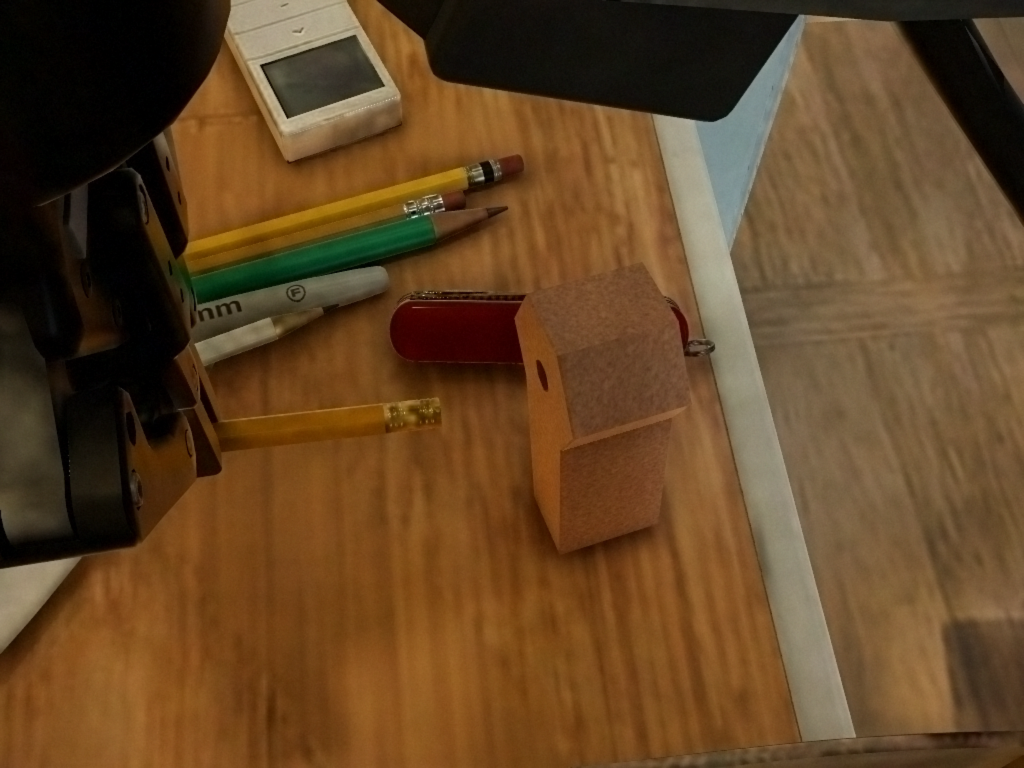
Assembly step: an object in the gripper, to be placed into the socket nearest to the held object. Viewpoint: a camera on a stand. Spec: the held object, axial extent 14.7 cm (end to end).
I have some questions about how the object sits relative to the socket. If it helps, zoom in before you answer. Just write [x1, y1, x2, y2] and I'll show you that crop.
[310, 260, 630, 580]
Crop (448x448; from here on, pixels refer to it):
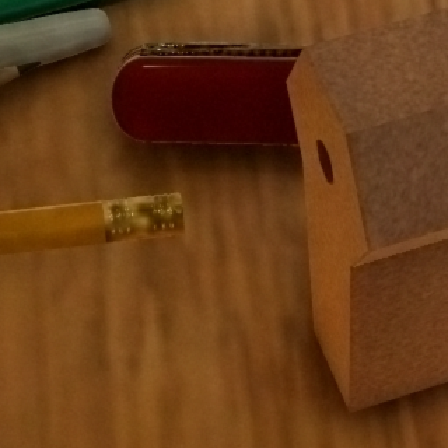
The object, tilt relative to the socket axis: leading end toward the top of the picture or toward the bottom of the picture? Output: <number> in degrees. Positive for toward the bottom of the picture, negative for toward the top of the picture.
10
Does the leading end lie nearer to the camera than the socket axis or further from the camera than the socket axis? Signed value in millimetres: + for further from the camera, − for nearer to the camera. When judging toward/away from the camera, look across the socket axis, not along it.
4.1
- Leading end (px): (181, 213)
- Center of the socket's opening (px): (325, 162)
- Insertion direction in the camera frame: [0.94, -0.27, 0.18]
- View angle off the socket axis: 78°
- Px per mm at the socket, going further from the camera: 1.2
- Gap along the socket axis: 25.8 mm
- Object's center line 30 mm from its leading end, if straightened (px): (11, 262)
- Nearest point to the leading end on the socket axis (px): (182, 203)
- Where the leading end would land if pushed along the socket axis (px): (323, 172)
